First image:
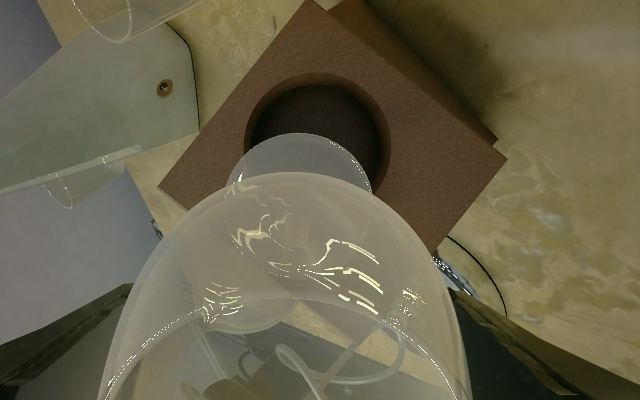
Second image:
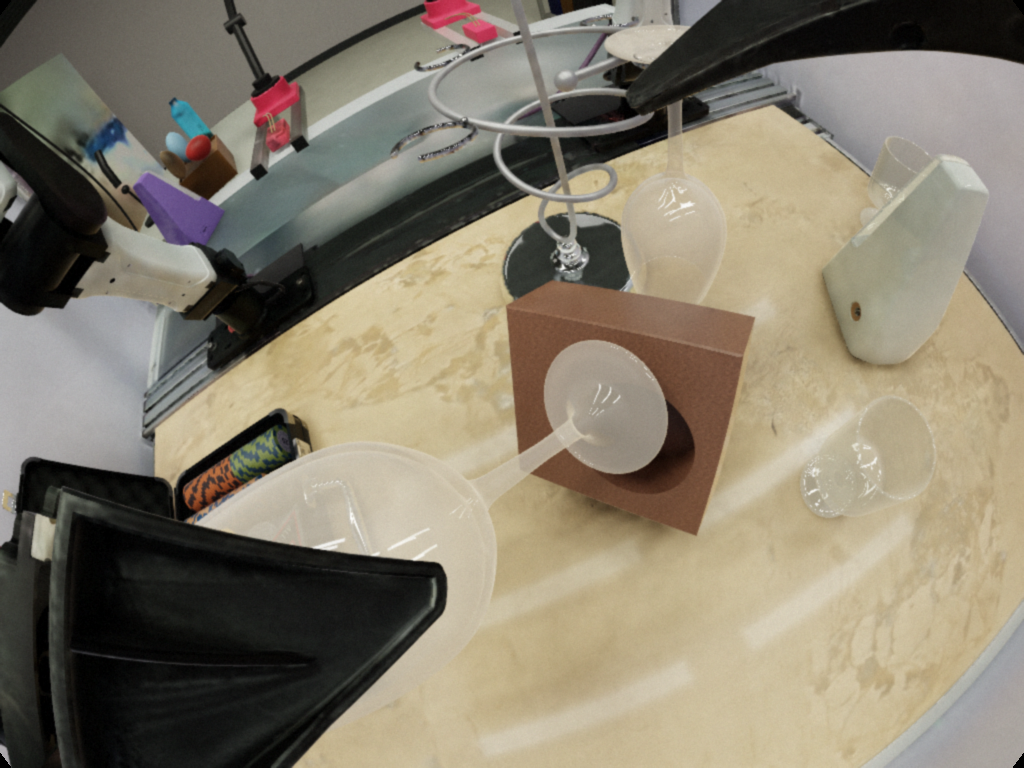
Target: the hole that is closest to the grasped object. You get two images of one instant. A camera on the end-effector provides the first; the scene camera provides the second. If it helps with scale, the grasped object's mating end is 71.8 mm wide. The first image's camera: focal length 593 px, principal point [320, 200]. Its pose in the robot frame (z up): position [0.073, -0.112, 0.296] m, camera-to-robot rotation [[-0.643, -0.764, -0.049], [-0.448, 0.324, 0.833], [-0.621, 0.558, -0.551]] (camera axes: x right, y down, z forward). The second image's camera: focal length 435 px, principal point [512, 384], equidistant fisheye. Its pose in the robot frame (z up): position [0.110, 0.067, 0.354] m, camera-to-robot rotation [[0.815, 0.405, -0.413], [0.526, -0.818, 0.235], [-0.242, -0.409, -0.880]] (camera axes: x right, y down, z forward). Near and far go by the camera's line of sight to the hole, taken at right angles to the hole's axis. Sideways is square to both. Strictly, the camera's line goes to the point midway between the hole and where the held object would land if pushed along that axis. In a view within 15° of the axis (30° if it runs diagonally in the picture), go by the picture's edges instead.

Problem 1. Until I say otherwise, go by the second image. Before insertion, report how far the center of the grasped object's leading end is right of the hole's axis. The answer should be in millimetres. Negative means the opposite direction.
-22.7
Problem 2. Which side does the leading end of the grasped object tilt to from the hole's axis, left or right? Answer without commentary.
right
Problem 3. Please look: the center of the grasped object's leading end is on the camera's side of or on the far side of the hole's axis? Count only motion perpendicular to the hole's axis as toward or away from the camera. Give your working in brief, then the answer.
Leading end at [603, 408], hole at [630, 442]
Gap along the axis ≈ 16.3 mm
Pushed straight in, it lands at [616, 393]
Its miss has a component of 30.1 px towards the camera
Scale that way ≈ 1.4 px/mm
Offset = 30.1 / 1.4 = 21.5 mm
Final answer: camera's side
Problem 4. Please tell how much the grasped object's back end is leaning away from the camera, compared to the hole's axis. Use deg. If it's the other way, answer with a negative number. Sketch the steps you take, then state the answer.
Leading end at [603, 408]
50 mm back along its center line: [544, 449]
If it were straight, that would be at [553, 466]
The difference has a component of 5.9 px towards the camera
At about 1.52 px/mm, that's 5.9 / 1.52 = 3.9 mm
Its back end leans asin(3.9 / 50) = 4° that way, so its leading end points away from the camera
Final answer: -4
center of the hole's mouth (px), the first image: [317, 146]
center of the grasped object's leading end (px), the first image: [298, 207]
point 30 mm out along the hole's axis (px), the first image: [319, 143]
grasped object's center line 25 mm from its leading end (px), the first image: [298, 219]
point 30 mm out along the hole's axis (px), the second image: [608, 474]
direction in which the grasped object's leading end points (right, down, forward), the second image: [0.65, -0.31, 0.69]
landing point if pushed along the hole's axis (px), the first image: [298, 205]
